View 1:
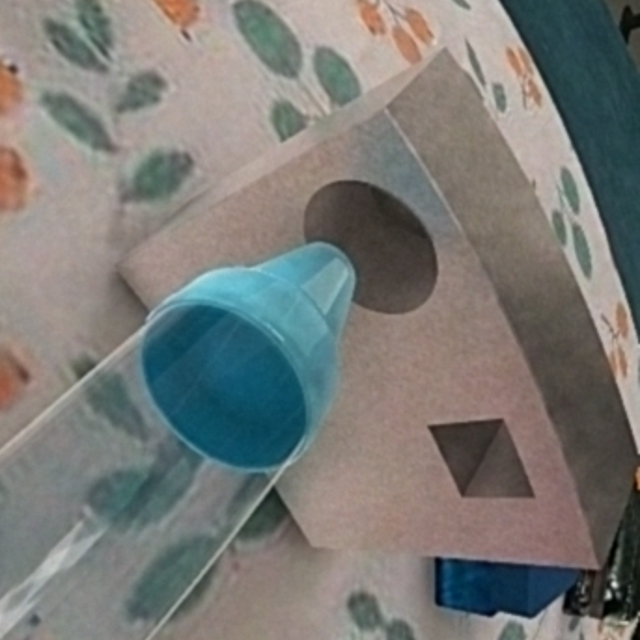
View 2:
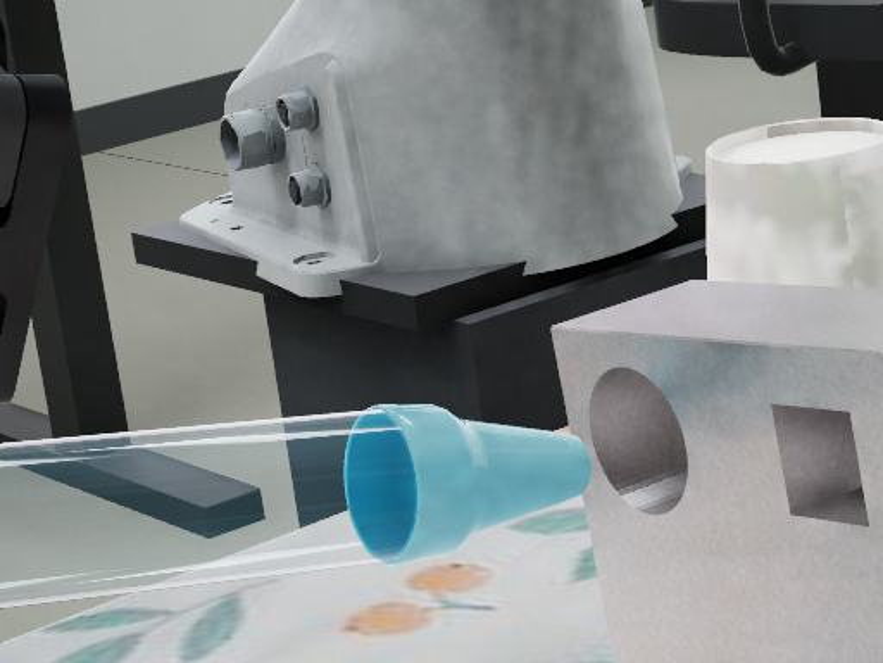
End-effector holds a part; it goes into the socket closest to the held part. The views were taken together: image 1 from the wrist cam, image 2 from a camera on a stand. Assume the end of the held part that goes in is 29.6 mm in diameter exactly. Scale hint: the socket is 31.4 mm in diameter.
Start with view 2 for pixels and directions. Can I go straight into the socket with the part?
Not yet. Tilt the part's tail end 12° toward the bottom of the picture, pivoting on its leading end. Shift the part 4 mm toward the viewer. Then guide it straight in.
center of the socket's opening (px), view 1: (368, 249)
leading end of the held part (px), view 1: (327, 270)
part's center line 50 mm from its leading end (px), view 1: (206, 405)
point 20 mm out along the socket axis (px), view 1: (325, 300)
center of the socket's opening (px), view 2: (637, 441)
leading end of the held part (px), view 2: (577, 465)
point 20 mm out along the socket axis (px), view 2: (560, 469)
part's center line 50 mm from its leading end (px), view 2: (360, 487)
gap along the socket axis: 13 mm
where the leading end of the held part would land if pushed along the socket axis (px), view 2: (628, 446)
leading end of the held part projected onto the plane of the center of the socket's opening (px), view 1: (355, 237)
